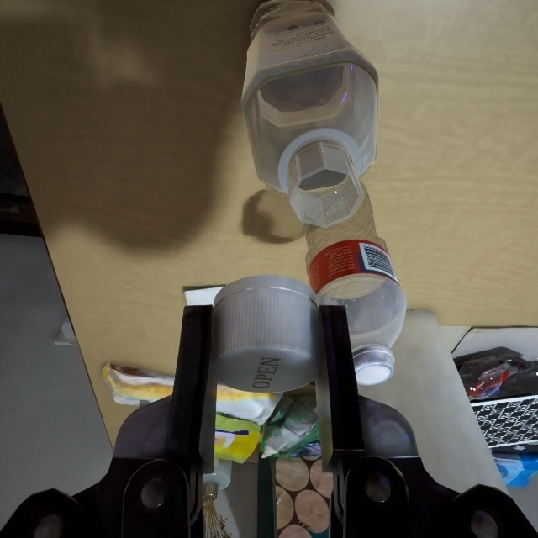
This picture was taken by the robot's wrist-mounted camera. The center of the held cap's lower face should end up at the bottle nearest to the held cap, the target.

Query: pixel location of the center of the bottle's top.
(326, 198)
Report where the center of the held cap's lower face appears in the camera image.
(266, 305)
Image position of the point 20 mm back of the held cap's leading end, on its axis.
(265, 369)
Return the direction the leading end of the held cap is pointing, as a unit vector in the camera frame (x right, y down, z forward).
[0.00, -0.79, 0.61]
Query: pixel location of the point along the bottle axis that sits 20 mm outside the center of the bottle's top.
(333, 233)
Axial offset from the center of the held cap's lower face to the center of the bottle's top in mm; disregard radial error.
39 mm
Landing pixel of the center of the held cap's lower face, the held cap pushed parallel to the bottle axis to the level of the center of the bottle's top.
(265, 226)
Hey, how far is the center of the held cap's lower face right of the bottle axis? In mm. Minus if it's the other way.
-23
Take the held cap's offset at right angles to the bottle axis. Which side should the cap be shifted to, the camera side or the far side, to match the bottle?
The camera side, 9 mm.
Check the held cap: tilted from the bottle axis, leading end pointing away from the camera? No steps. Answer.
no
